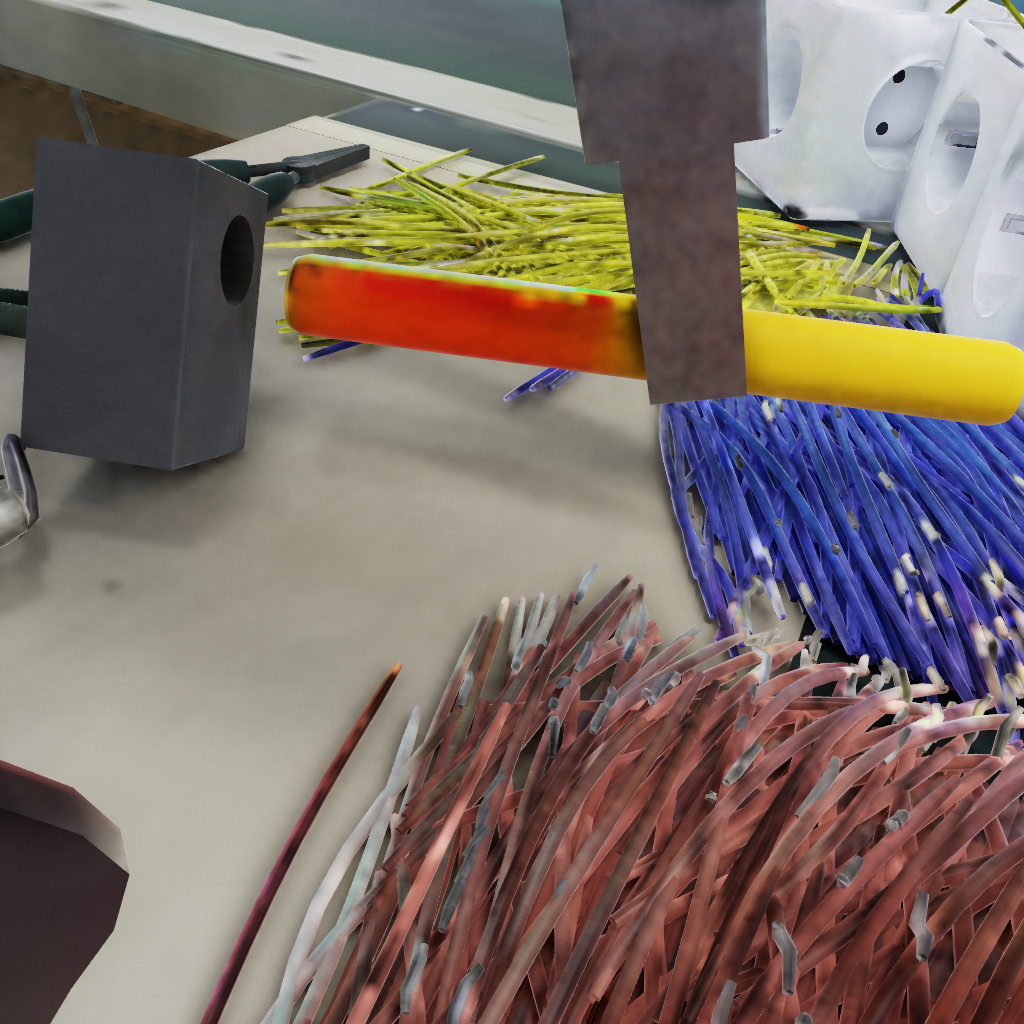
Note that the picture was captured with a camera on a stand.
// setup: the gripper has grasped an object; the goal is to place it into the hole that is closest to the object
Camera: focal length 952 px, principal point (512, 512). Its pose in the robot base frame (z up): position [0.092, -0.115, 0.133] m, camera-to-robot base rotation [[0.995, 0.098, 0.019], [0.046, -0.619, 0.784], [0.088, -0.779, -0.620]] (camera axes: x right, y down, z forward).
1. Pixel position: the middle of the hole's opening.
(237, 261)

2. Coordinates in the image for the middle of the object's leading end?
(295, 293)

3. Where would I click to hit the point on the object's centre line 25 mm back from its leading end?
(410, 308)

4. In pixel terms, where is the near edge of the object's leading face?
(283, 291)

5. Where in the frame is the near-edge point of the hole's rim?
(220, 258)

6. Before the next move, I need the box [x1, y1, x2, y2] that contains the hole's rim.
[220, 215, 253, 306]

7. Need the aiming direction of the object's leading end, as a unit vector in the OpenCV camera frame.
[-0.99, -0.14, 0.07]

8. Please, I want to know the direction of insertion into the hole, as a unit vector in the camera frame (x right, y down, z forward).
[-0.99, -0.16, 0.06]

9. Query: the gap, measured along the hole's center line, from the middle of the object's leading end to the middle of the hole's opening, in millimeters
11.9

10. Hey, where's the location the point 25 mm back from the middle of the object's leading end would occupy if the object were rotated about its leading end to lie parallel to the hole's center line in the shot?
(410, 310)

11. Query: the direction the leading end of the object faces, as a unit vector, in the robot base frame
[-1.00, 0.09, -0.02]

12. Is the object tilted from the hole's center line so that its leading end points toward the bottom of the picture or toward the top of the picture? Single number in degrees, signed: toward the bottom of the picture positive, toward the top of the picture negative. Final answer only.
+1

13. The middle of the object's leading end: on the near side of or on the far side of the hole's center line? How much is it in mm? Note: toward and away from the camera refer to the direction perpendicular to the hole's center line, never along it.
3.5 mm to the far side

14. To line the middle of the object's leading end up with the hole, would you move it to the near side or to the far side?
near side

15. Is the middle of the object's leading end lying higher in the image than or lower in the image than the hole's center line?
lower

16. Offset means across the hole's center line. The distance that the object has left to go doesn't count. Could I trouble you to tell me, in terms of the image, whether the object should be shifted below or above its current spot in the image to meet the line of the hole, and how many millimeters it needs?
Above, 4.8 mm

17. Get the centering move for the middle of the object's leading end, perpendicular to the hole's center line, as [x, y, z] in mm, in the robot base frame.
[-0.1, -0.9, 5.9]
